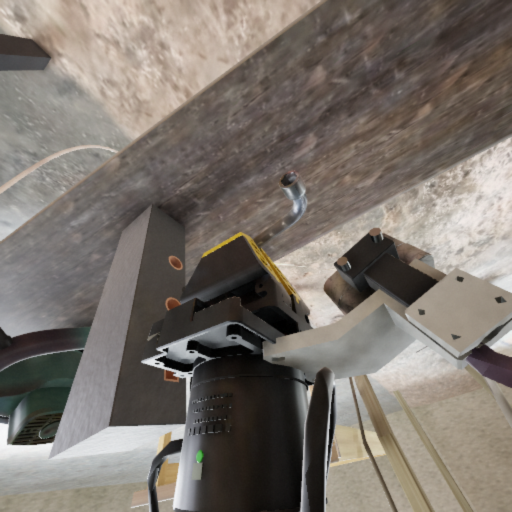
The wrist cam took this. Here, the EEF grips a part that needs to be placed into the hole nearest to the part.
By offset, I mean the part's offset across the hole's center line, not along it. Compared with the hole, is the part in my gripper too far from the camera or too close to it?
It's too close to the camera.

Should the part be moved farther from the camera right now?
Yes

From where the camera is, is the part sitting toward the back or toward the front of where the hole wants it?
front

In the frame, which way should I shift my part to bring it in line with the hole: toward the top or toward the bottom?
bottom
